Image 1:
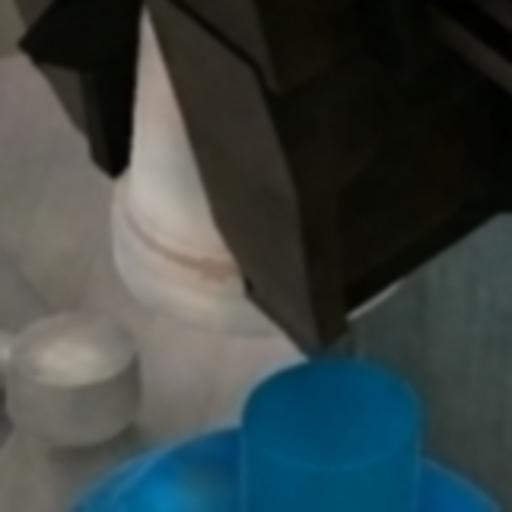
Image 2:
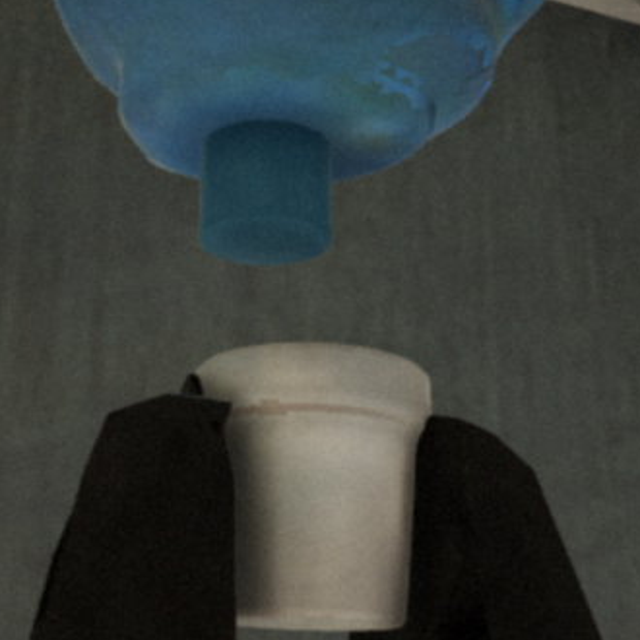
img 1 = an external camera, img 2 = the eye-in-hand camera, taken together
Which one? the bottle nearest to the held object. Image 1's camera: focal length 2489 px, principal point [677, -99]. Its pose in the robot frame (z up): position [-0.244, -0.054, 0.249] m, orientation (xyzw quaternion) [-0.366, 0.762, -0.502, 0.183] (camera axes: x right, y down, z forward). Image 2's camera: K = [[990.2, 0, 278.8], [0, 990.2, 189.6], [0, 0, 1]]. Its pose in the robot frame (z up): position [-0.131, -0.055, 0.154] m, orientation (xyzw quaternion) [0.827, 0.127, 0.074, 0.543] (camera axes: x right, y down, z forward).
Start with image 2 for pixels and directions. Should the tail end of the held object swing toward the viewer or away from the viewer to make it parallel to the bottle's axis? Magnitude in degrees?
away, 3.6 degrees
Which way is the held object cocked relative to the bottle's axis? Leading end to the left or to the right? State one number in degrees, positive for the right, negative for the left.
1.0
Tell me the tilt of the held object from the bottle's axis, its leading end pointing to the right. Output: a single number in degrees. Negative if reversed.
1.0
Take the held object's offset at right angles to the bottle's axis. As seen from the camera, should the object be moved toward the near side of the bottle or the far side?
far
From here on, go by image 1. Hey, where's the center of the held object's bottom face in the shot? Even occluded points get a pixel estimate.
[266, 246]
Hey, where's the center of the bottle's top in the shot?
[331, 409]
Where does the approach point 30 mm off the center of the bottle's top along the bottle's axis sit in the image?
[342, 110]
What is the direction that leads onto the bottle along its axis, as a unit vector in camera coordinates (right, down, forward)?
[-0.09, 0.90, 0.43]
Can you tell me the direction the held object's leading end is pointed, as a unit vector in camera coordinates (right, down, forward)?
[-0.07, 0.87, 0.49]
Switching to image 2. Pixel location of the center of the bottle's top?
[265, 245]
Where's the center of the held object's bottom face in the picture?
[311, 378]
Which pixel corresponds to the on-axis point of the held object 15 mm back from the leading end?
[308, 525]
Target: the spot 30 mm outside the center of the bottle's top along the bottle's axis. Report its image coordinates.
[259, 517]
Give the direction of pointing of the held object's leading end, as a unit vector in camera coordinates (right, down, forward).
[0.03, -0.89, 0.46]
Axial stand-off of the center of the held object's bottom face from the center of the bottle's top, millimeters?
16.1 mm
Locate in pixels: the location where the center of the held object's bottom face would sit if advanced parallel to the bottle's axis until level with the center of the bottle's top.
[311, 236]
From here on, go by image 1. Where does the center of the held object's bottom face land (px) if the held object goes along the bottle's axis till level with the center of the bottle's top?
[263, 402]
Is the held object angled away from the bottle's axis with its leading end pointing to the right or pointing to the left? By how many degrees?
right, 1.5 degrees
